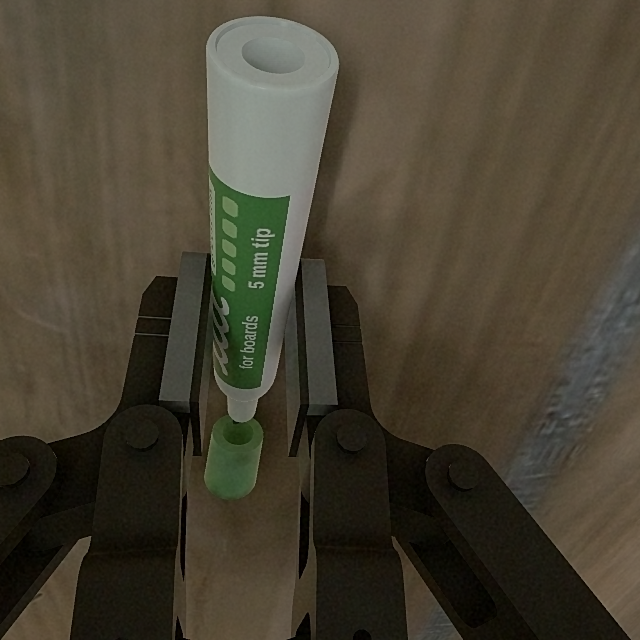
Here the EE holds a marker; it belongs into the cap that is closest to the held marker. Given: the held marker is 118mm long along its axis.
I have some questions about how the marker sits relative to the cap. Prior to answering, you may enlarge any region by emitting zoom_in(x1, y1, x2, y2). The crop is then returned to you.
zoom_in(150, 300, 320, 470)
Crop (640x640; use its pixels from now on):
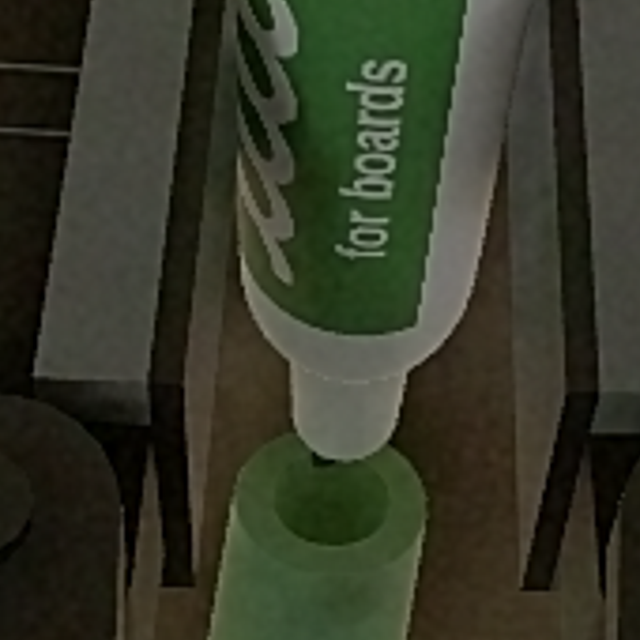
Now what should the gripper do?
Tilt the marker's tail end 2 degrees to the right and 16 degrees away from the viewer, pivoting on its leading end. Shift the marker 0.06 cm to the right. Then guide it straight in.
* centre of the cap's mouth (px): (331,498)
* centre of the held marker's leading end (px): (331,457)
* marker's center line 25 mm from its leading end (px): (343,306)
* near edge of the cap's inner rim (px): (323,545)
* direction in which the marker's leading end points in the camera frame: [-0.15, 0.57, 0.81]
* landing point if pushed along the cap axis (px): (324,496)
